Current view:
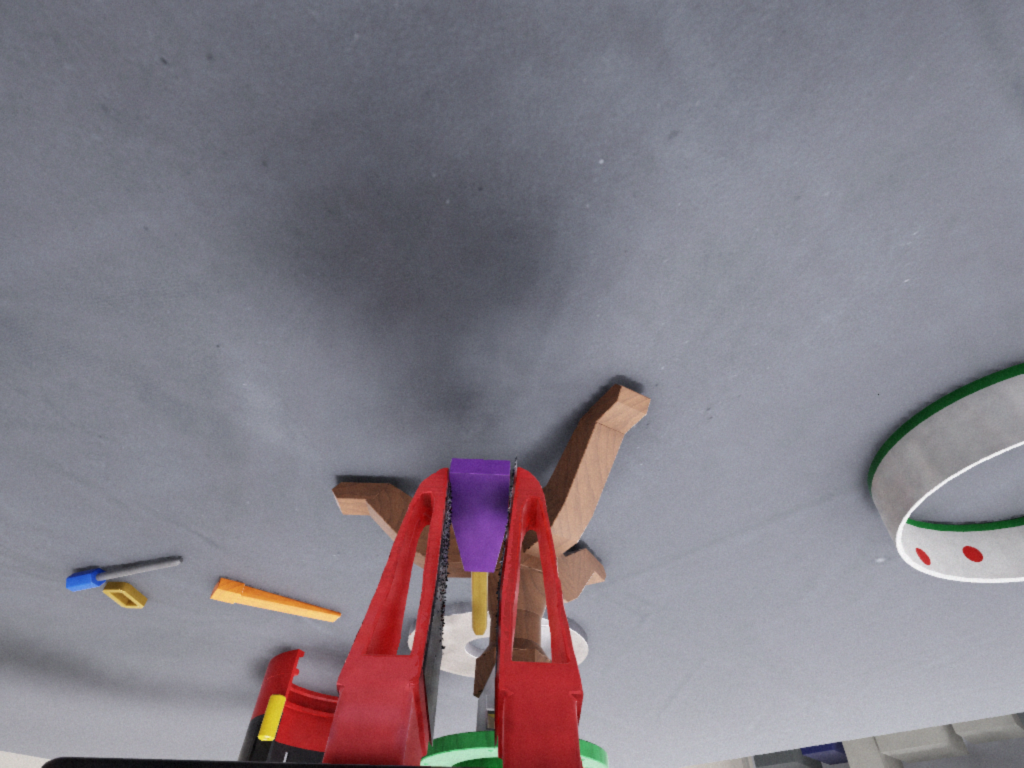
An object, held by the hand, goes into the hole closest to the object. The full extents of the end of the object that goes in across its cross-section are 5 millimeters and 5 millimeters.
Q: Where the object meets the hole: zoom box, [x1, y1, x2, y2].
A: [400, 540, 610, 750]
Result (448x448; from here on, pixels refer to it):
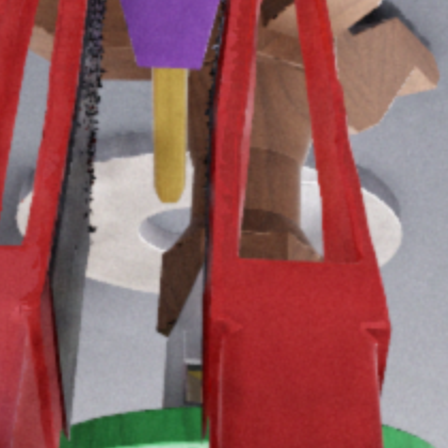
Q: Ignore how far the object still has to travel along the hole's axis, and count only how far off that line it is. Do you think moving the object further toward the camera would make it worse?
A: No
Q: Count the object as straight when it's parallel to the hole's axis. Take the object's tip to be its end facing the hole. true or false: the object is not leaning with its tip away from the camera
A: true
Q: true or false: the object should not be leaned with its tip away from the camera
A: false
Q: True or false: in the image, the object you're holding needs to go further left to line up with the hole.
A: False
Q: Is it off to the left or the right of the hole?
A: left
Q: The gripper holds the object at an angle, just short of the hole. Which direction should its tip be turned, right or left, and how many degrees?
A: Right, 3.0 degrees
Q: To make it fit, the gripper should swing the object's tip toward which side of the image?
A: Right
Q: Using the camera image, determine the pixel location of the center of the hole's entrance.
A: [202, 382]
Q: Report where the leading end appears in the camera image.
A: [169, 191]
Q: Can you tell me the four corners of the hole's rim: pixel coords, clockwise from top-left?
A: [186, 362], [220, 363], [218, 403], [183, 401]
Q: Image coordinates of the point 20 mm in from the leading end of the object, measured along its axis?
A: [170, 112]
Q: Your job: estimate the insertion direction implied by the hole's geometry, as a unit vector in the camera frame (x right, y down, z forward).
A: [0.00, 0.71, 0.71]
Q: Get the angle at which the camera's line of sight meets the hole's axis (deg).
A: 14.3
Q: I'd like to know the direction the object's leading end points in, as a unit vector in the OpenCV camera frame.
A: [-0.03, 0.83, 0.56]
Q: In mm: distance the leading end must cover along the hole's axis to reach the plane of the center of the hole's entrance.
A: Can't tell exactly when looking along the axis: probably 30 to 54 mm. A side view would help.
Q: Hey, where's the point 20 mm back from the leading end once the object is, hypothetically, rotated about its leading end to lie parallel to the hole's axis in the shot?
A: [164, 137]
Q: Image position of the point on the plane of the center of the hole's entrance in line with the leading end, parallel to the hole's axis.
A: [177, 271]
